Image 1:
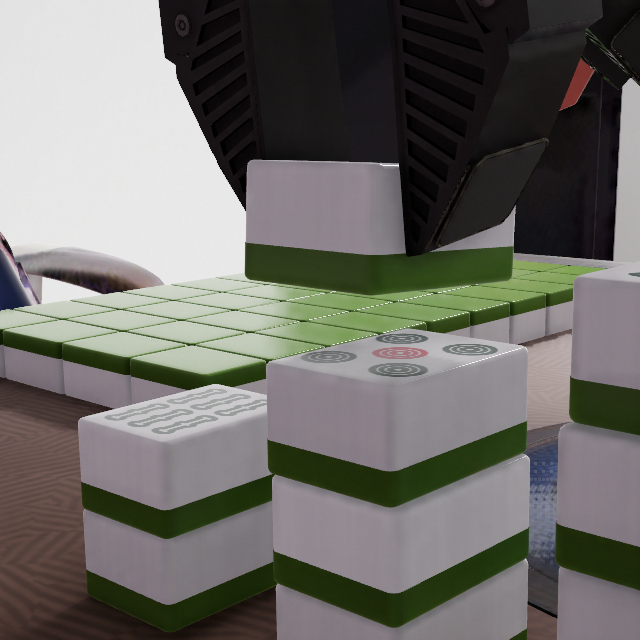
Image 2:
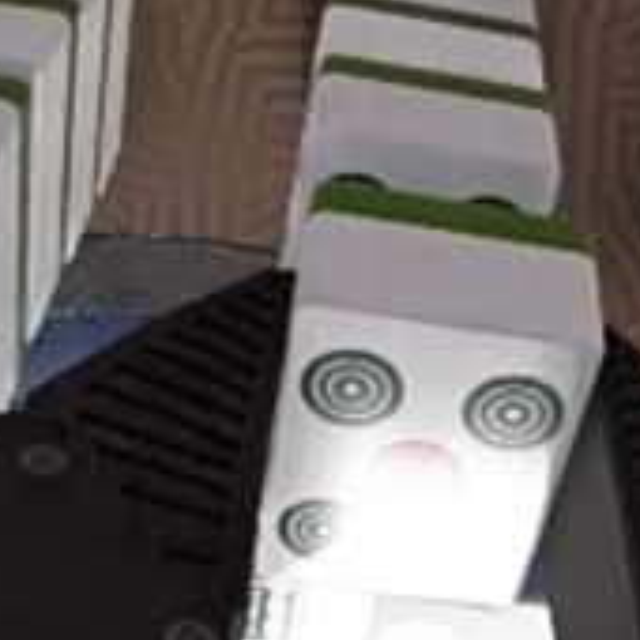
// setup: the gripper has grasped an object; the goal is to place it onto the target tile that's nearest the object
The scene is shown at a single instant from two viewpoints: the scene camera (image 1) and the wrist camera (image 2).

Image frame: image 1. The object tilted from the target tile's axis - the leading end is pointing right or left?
Left

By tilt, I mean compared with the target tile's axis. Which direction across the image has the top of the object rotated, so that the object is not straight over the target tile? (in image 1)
Right

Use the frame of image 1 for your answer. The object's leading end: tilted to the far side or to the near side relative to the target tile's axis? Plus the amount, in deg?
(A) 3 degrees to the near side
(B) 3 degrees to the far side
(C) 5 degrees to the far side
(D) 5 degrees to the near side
A

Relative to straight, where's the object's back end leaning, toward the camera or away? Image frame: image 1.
It's leaning away from the camera.

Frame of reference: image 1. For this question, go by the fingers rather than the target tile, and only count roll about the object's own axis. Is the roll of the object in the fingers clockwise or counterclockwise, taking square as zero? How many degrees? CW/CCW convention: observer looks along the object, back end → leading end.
Counterclockwise, 1 degree

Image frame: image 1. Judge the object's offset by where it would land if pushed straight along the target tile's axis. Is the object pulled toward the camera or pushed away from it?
pulled

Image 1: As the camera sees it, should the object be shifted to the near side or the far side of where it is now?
the far side

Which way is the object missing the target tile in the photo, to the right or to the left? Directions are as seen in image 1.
It's missing it to the left.
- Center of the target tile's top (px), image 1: (400, 352)
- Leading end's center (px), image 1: (381, 280)
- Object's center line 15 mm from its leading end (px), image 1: (384, 210)
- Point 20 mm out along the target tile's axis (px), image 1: (399, 261)
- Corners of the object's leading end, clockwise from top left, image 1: (239, 280), (389, 268), (516, 281), (371, 297)
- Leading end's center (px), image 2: (422, 344)
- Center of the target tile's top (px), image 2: (404, 293)
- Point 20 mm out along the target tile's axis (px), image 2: (399, 378)
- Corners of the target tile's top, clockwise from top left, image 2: (307, 124), (564, 169), (488, 439), (263, 403)
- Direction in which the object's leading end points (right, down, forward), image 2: [0.05, -0.65, 0.76]
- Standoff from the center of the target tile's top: 16 mm
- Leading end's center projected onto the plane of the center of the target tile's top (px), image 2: (425, 278)
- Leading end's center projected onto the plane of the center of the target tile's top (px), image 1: (381, 353)

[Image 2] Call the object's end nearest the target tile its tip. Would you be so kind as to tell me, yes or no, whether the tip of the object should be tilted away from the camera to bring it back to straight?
Yes

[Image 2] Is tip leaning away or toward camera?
toward
